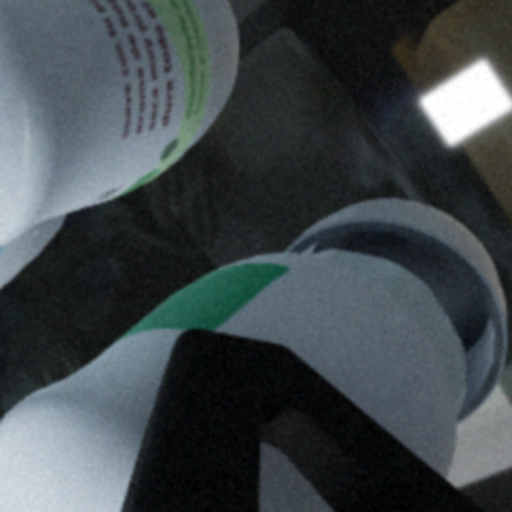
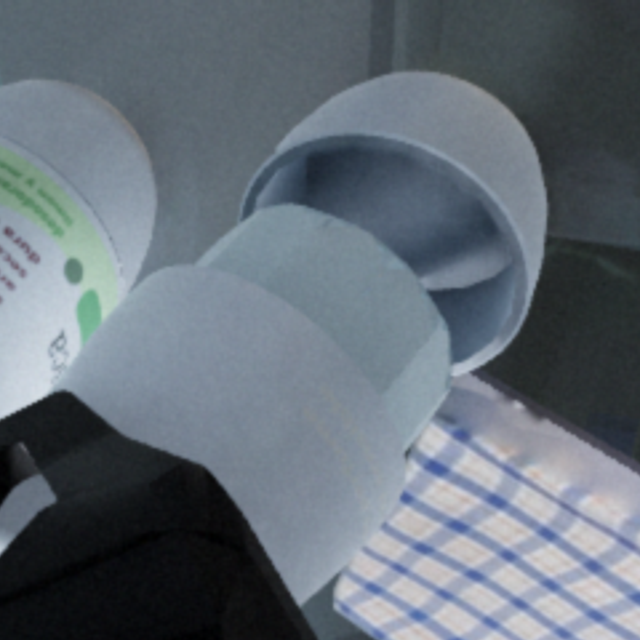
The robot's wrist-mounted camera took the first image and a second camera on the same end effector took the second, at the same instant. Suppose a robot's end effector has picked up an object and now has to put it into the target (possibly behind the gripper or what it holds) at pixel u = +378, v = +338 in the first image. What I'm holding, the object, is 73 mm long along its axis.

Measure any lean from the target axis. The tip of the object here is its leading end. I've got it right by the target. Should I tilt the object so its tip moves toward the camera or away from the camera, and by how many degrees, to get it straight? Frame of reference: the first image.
Tip toward the camera, 4°

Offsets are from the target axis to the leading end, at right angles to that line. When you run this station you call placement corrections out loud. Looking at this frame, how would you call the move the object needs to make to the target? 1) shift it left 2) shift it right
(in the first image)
2

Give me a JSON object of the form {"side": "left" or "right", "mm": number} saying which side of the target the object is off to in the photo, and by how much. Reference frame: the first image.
{"side": "left", "mm": 3}

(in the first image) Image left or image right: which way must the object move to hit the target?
Image right

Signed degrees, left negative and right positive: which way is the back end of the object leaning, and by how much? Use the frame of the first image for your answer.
-12°

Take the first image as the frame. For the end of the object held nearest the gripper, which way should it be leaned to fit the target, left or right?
right

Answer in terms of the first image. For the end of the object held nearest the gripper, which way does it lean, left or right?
left
